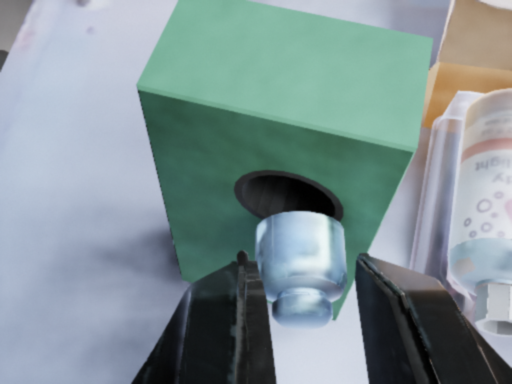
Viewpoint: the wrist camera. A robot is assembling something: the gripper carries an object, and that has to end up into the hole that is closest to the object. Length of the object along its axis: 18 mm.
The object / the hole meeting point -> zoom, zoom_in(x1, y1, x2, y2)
zoom_in(190, 120, 430, 360)
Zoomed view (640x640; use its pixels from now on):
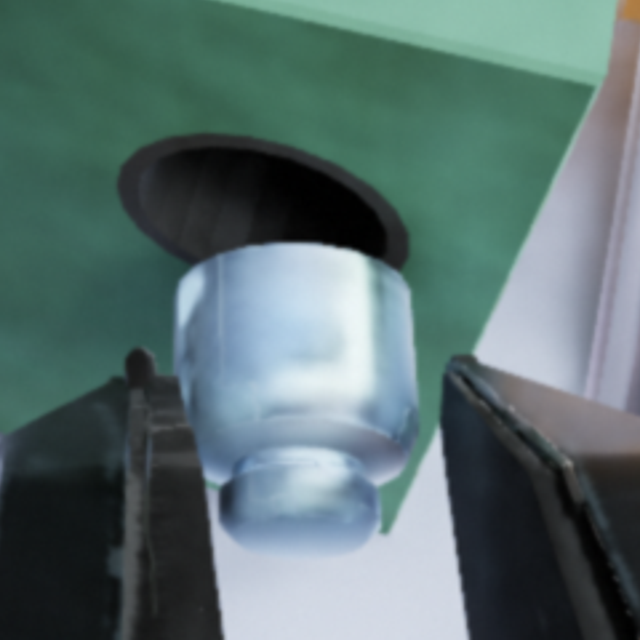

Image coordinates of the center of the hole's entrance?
(261, 220)

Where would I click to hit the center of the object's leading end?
(292, 298)

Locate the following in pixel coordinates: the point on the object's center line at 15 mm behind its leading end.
(298, 491)

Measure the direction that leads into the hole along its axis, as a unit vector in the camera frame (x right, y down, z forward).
[0.26, -0.83, 0.50]

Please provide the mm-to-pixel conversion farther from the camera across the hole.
6.7

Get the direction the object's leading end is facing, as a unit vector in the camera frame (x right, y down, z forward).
[0.01, -0.85, 0.53]

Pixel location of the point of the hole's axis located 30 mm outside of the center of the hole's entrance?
(153, 612)

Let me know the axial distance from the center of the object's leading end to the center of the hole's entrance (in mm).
4.2 mm

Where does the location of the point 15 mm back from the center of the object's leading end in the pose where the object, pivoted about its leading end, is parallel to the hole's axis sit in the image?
(244, 485)

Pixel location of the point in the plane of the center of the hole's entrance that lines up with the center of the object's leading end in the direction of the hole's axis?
(304, 249)

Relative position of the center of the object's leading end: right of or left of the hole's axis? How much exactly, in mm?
Right, 3.7 mm

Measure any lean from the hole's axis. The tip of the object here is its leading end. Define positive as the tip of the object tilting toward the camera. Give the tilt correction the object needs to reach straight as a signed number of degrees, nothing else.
2

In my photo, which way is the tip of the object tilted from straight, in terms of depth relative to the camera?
Away from the camera

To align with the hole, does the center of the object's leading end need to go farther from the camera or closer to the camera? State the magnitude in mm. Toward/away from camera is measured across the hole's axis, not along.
Closer, 2.5 mm

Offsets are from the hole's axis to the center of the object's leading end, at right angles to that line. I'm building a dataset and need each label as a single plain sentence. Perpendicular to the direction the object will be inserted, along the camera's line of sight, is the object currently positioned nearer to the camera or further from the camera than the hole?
It is positioned further from the camera.

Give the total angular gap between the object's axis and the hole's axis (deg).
14°

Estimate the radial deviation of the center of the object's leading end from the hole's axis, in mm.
4.5 mm
